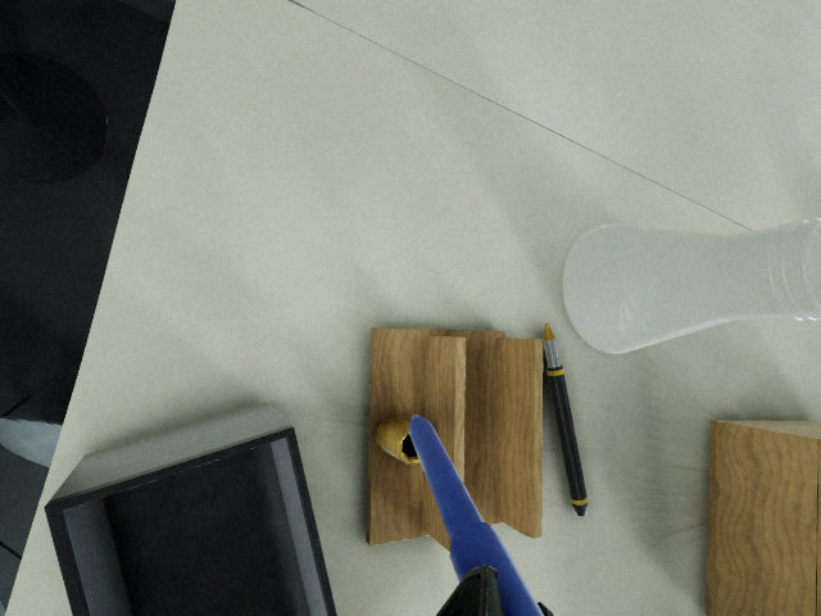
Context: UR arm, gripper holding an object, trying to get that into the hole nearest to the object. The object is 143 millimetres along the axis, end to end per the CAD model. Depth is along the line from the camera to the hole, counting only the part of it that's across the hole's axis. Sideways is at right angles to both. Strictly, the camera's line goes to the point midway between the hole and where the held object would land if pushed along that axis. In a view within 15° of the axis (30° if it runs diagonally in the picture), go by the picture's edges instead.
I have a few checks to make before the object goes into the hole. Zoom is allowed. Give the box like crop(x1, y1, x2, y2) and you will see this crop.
crop(330, 340, 490, 500)
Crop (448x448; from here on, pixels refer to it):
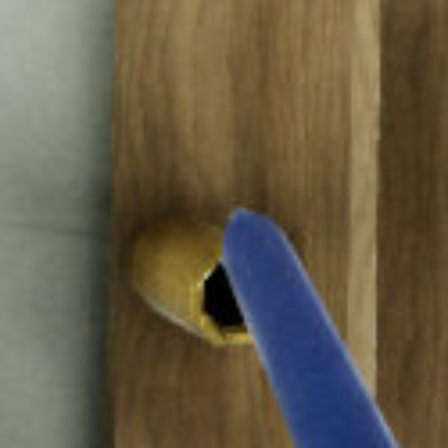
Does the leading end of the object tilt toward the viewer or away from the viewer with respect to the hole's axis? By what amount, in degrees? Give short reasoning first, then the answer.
Leading end at [237, 213]
50 mm back along its center line: [300, 348]
If it were straight, that would be at [397, 275]
The difference has a component of 52.8 px toward the viewer
At about 6.41 px/mm, that's 52.8 / 6.41 = 8.2 mm
Its tail end leans asin(8.2 / 50) = 9° that way, so its leading end points away from the viewer
Final answer: away, 9°
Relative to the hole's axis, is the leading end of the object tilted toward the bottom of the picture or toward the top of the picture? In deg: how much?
up, 16°
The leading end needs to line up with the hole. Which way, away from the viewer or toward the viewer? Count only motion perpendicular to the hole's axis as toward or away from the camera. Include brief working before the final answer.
Leading end at [237, 213], hole at [235, 294]
Gap along the axis ≈ 3.9 mm
Pushed straight in, it lands at [227, 209]
Its miss has a component of 40.3 px toward the viewer
Scale that way ≈ 5.21 px/mm
Offset = 40.3 / 5.21 = 7.7 mm
Final answer: away
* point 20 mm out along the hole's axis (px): [290, 322]
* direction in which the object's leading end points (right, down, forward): [-0.16, -0.14, 0.98]
